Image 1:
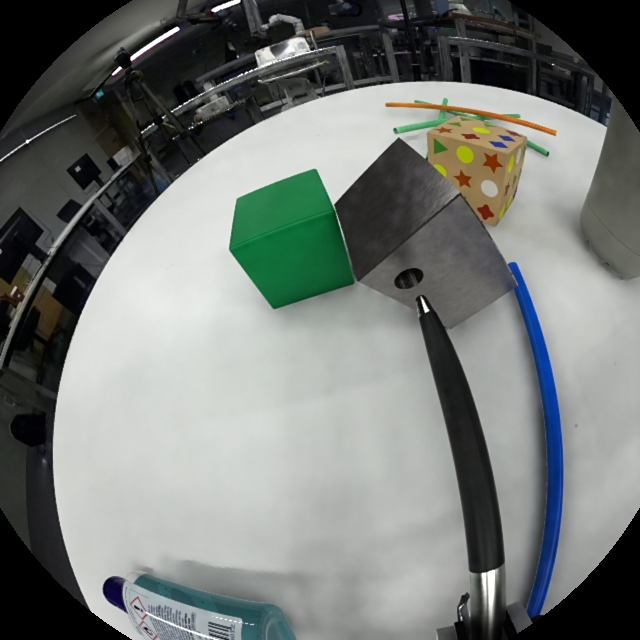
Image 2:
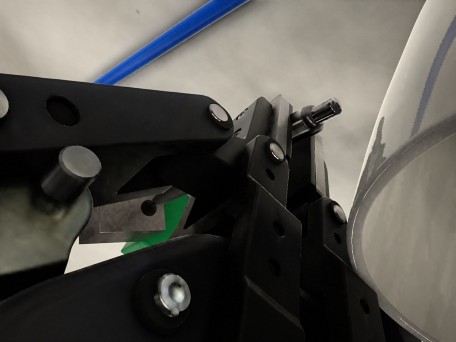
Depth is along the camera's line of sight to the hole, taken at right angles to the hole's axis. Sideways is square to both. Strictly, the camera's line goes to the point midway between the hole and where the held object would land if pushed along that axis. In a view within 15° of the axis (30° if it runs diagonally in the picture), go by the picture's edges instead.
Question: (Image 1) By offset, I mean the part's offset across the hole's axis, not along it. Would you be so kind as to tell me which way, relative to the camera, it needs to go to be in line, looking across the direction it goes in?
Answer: Toward the camera
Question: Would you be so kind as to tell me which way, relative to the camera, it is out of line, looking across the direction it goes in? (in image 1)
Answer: Away from the camera
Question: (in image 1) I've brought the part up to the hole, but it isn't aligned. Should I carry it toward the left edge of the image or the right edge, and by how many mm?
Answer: The left edge, 0.9 mm
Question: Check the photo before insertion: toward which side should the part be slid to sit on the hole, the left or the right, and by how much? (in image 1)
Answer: The left, 0.9 mm
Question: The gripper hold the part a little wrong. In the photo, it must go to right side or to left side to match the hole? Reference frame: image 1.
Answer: Left side
